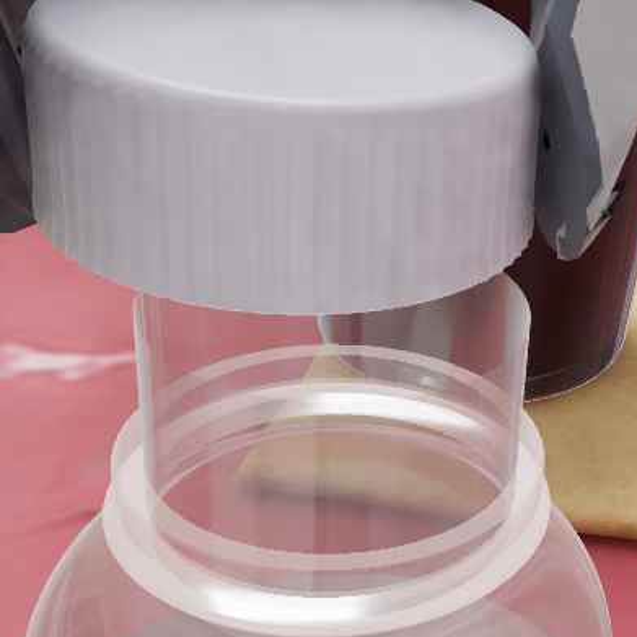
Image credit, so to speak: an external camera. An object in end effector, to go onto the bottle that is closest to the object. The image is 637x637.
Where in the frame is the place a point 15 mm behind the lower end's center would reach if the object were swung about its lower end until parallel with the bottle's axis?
(298, 52)
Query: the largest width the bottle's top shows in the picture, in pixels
437 px
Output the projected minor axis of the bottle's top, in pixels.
232 px
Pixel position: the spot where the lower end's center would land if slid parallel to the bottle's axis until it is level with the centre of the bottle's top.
(298, 446)
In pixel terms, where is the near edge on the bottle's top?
(340, 573)
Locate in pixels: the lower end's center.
(298, 208)
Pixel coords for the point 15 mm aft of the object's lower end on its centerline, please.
(298, 51)
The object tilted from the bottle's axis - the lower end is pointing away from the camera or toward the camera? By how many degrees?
toward, 1 degree
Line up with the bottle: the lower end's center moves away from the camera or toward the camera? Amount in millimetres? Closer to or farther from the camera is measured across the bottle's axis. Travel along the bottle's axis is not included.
away, 1 mm
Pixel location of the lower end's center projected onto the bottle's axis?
(343, 208)
